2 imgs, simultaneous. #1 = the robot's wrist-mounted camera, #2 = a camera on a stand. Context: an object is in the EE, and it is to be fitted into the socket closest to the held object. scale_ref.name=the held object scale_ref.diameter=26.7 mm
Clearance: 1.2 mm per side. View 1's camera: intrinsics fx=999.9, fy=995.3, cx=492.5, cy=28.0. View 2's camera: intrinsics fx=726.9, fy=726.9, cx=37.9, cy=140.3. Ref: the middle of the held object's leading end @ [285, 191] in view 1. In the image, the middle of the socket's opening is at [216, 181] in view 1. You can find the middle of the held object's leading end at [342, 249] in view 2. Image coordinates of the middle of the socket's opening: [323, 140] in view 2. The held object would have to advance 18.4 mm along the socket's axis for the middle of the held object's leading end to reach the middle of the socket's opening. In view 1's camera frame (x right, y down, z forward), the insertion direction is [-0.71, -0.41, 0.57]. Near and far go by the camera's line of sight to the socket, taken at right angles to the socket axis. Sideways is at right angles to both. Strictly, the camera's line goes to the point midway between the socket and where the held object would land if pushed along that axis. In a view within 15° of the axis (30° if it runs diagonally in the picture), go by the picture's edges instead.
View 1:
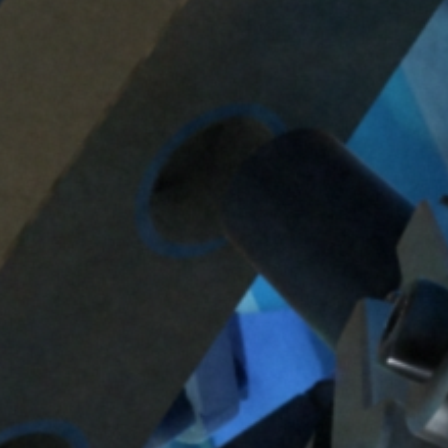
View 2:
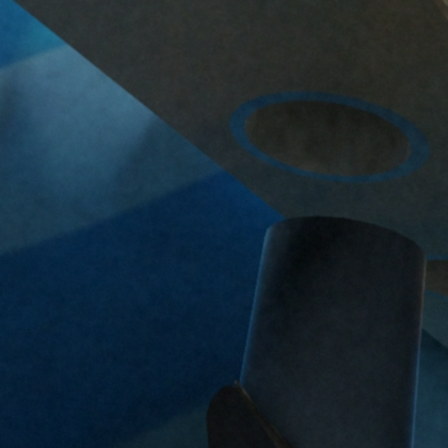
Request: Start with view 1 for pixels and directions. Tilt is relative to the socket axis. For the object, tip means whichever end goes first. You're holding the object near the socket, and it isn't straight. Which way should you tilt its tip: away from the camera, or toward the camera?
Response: toward
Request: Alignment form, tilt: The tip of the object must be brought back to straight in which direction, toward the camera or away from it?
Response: The tip must be brought back 3° toward the camera.
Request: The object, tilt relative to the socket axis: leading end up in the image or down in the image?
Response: up
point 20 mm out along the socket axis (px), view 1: [275, 234]
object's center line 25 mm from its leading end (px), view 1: [364, 265]
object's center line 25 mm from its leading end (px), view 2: [324, 387]
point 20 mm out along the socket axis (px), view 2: [304, 239]
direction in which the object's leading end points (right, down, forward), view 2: [0.29, -0.86, 0.43]
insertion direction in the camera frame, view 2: [0.31, -0.88, 0.37]
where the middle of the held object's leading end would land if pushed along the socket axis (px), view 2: [357, 159]
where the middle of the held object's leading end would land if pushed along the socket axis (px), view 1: [230, 144]
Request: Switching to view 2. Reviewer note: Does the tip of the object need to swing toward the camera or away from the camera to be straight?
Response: The tip needs to swing 3° toward the camera.
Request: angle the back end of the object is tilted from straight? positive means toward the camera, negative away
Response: +3°
